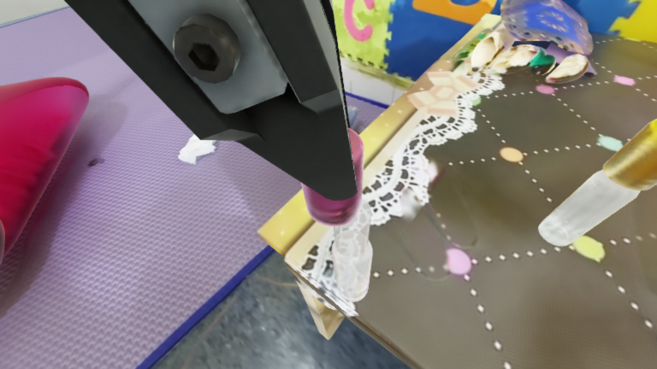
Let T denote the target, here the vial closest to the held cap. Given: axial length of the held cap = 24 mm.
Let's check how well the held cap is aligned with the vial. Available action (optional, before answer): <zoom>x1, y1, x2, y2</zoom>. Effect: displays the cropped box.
<zoom>280, 160, 390, 270</zoom>
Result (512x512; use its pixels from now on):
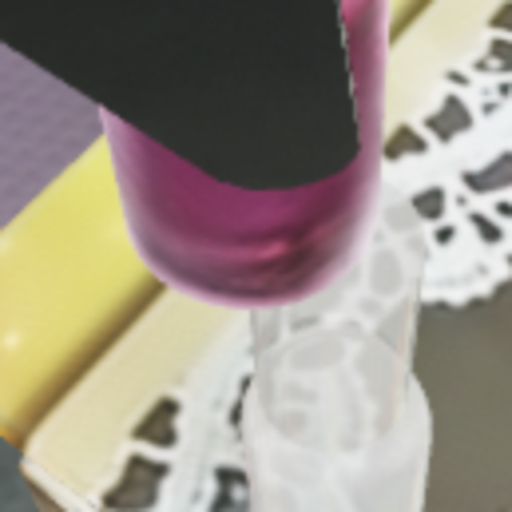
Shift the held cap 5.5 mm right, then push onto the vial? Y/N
Yes. It's already straight, so go ahead.
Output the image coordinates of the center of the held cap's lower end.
(251, 199)
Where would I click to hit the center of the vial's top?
(334, 240)
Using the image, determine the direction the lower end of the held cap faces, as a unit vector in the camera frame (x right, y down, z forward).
[0.06, 0.65, 0.76]
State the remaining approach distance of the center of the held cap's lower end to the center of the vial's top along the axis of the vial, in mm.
4.5 mm
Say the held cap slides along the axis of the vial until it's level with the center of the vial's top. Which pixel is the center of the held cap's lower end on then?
(253, 237)
